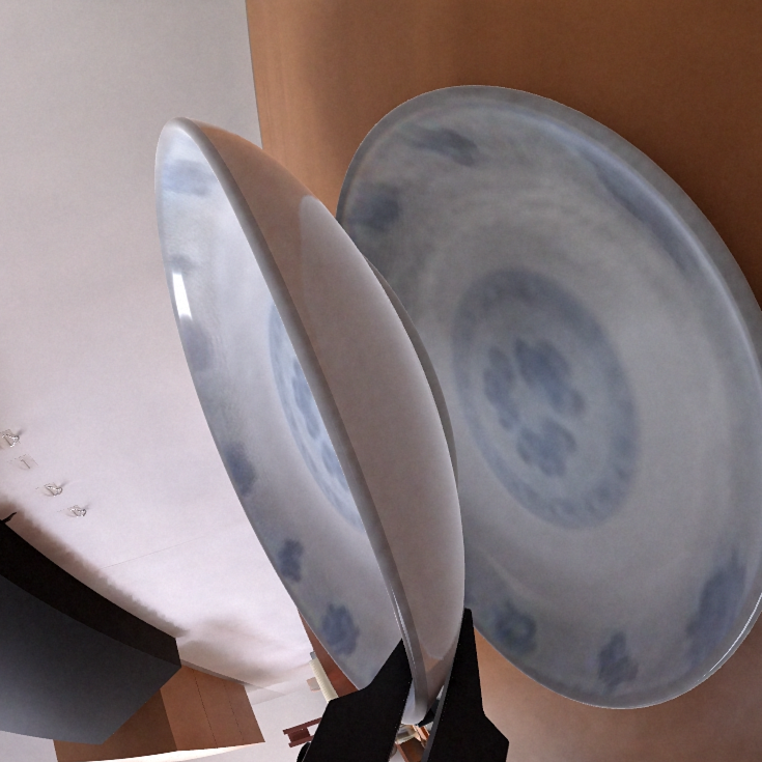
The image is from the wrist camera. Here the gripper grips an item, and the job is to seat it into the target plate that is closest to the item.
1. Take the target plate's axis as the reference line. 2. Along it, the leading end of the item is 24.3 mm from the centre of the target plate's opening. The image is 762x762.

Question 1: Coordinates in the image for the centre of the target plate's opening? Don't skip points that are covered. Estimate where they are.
(449, 441)
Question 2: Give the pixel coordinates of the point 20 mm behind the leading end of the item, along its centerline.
(288, 423)
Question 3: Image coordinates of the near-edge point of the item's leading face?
(425, 342)
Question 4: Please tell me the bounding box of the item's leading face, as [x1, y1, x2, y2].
[269, 225, 460, 559]
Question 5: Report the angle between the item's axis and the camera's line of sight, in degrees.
68
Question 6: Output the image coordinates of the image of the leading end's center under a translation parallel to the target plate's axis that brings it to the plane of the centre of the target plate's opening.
(395, 382)
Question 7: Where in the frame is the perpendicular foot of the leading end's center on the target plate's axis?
(382, 470)
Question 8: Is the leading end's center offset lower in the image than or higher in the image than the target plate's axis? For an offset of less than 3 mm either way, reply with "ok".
Higher
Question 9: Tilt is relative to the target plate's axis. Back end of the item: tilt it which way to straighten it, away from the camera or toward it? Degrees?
Away from the camera, 9°
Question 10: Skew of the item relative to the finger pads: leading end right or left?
Right
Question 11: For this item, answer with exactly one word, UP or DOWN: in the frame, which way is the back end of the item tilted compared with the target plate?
DOWN
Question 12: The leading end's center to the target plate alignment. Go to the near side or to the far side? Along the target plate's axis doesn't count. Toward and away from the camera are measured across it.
Near side
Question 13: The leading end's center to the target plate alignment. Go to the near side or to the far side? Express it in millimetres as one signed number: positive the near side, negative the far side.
27
